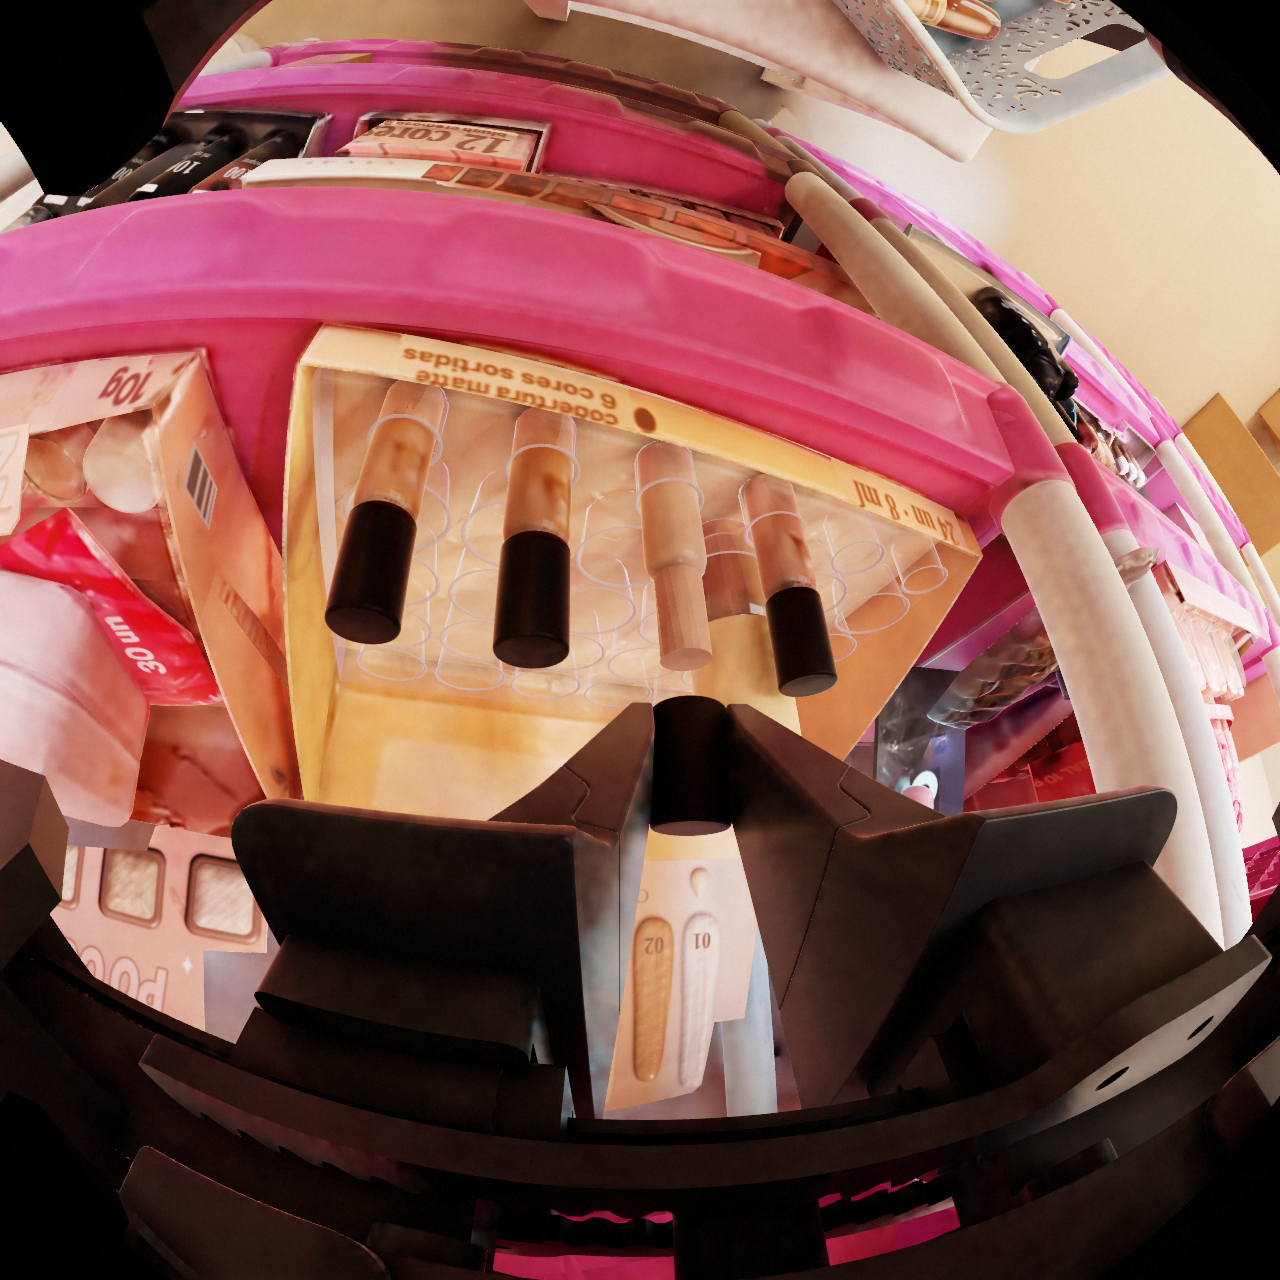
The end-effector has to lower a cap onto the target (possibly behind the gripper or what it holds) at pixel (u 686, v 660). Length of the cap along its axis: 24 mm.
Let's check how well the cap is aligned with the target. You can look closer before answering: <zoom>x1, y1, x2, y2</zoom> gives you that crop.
<zoom>490, 520, 840, 870</zoom>
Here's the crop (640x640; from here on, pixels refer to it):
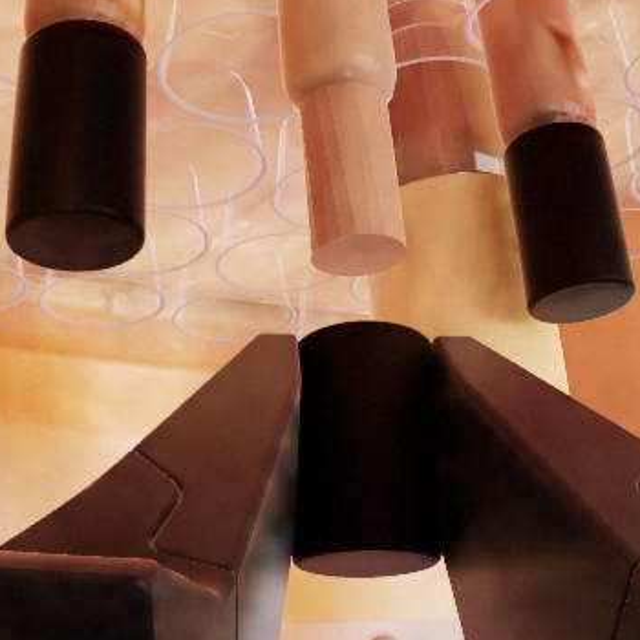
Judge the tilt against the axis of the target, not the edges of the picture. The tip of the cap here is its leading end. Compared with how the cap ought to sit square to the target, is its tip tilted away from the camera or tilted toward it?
Away from the camera
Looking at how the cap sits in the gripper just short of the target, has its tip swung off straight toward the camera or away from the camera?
Its tip has swung 3.1° away from the camera.
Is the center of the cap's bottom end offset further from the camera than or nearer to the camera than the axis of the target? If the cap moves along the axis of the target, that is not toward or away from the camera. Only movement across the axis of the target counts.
nearer
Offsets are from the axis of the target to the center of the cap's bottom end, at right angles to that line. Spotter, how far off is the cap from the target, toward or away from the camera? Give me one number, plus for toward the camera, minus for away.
+3.0 mm
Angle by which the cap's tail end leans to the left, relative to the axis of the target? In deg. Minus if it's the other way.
3.7
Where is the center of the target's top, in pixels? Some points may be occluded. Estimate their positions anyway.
[358, 256]
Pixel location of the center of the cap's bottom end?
[363, 347]
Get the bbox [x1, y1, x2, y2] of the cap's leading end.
[294, 318, 431, 373]
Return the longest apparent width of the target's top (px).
96
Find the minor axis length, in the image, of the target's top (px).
41
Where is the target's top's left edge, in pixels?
[310, 261]
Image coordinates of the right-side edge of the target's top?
[407, 250]
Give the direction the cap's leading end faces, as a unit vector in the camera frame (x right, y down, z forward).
[0.01, -0.86, 0.51]
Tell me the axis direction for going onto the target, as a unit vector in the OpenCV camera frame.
[-0.06, -0.88, 0.47]
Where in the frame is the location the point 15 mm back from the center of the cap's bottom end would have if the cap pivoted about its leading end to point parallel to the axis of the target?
[376, 483]
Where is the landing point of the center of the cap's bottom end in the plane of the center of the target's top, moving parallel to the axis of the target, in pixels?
[353, 244]
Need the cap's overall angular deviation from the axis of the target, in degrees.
4.8
